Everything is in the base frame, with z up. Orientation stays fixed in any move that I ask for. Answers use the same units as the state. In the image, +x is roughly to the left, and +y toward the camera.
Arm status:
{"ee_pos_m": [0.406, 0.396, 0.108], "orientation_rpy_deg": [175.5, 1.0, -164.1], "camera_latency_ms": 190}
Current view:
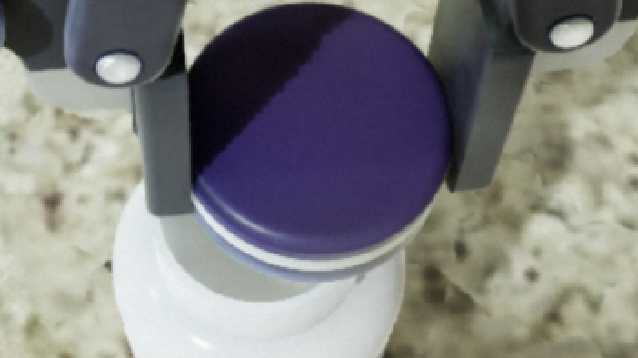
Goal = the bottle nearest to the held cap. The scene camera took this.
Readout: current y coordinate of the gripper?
0.396
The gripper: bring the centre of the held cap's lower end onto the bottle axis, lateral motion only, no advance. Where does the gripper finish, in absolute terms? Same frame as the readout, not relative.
[0.412, 0.403, 0.108]
